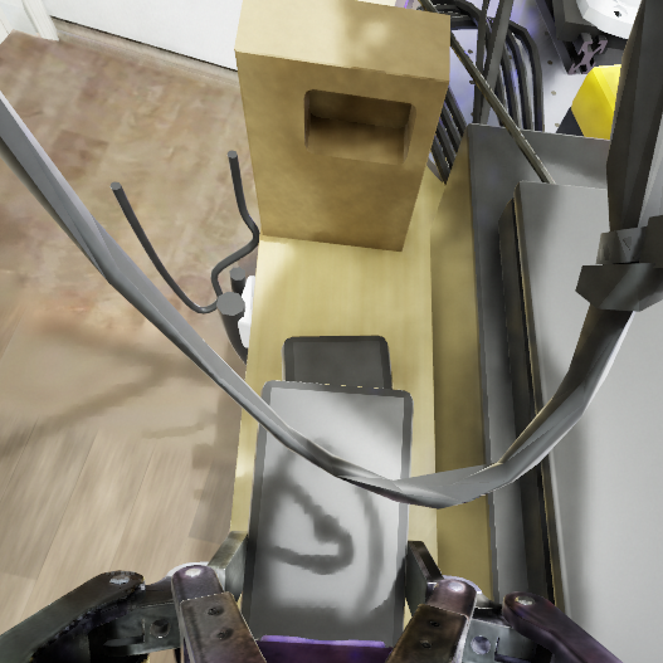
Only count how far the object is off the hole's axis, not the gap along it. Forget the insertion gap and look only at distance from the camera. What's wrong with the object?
Too close to the camera.
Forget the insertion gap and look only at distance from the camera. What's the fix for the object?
Move it away from the camera.
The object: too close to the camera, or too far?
Too close
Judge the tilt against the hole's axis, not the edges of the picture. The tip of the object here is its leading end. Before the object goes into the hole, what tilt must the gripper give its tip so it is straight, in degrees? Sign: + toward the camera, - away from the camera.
-5°
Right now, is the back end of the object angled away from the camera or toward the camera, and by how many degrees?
Away from the camera, 5 degrees
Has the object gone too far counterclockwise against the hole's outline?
Yes
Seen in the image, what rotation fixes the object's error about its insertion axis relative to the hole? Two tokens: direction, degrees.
clockwise 2
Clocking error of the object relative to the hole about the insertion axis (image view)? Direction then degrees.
CCW 2 deg
